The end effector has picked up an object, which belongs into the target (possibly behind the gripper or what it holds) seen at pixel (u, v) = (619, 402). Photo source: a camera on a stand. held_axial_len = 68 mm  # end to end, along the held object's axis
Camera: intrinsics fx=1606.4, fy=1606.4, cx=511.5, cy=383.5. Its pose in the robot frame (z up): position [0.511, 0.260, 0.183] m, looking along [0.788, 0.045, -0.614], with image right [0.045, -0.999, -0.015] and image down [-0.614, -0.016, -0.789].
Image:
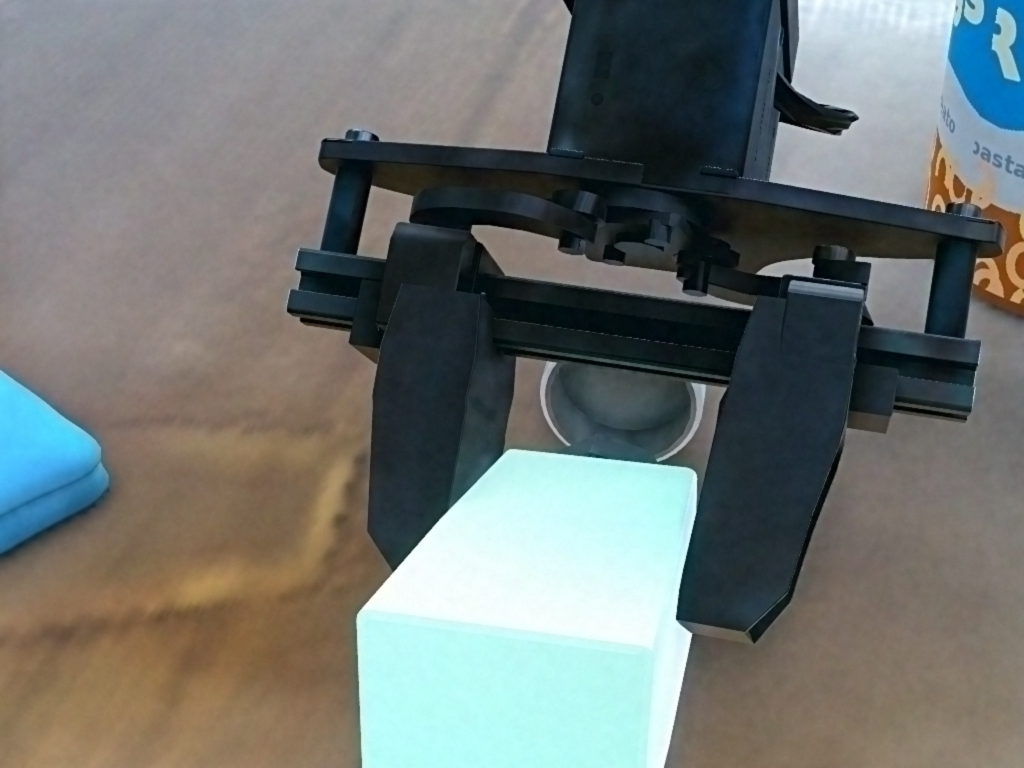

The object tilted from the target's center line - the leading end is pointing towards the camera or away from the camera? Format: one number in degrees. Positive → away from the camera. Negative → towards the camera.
10
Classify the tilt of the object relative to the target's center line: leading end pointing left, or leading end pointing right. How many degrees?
6 degrees right
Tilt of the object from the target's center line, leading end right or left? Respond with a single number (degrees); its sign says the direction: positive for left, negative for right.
-6
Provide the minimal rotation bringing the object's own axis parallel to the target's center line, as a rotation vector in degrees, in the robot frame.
[-1, -11, 5]
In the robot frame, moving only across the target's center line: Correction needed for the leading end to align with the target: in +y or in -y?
+y
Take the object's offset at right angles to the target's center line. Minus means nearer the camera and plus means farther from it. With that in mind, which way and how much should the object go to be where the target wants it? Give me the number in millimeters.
-4 mm
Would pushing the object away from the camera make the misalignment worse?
Yes
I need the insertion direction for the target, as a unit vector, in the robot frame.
[0.99, -0.13, -0.06]
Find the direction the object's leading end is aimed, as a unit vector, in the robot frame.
[0.94, -0.22, -0.25]
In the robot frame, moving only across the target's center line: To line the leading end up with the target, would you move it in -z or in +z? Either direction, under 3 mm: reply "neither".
+z
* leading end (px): (607, 497)
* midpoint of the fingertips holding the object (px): (564, 623)
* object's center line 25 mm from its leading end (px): (571, 573)
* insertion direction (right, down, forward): [0.18, -0.56, 0.81]
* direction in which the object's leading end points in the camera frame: [0.26, -0.38, 0.89]
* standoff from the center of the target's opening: 21 mm
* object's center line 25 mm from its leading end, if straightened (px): (584, 603)
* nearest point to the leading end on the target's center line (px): (603, 478)
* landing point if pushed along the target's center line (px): (623, 422)
